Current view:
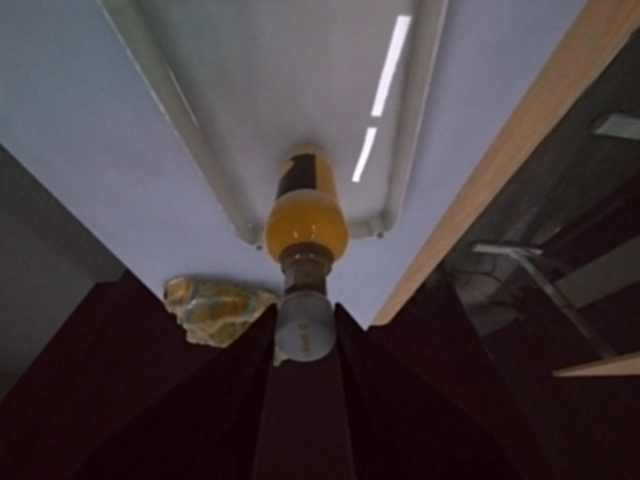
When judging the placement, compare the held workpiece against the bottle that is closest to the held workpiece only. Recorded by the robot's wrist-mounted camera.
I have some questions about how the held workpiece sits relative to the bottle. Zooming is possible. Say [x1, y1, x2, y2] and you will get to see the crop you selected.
[220, 260, 350, 390]
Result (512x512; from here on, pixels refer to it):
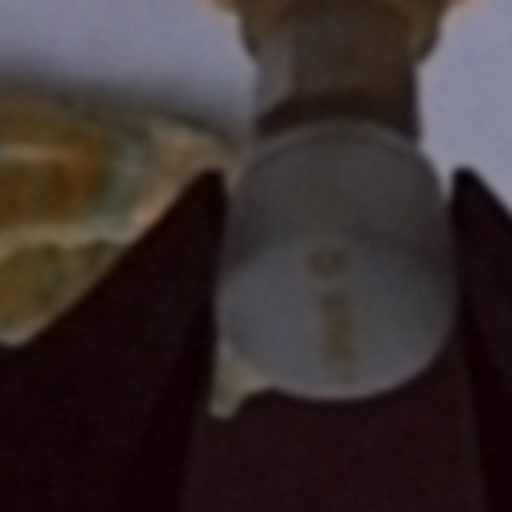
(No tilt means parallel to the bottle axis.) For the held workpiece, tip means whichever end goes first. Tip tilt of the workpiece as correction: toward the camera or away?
As correction, the tip should be tilted 23.3° toward the camera.
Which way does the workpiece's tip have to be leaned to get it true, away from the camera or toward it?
Toward
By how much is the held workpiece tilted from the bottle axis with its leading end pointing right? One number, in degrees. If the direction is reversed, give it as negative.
0.3
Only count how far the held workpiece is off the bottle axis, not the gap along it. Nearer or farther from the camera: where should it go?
nearer
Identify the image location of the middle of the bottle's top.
(339, 131)
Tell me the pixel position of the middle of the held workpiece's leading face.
(338, 206)
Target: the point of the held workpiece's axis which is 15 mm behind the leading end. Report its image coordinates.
(337, 292)
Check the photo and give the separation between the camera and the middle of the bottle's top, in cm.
12.3 cm
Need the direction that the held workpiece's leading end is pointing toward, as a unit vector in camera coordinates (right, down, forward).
[-0.05, -0.41, 0.91]
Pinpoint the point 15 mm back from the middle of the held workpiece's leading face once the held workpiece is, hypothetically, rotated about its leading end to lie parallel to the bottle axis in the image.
(337, 317)
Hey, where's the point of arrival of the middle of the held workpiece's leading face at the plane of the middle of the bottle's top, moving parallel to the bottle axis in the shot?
(339, 150)
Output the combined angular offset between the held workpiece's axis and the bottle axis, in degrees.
23.3 degrees
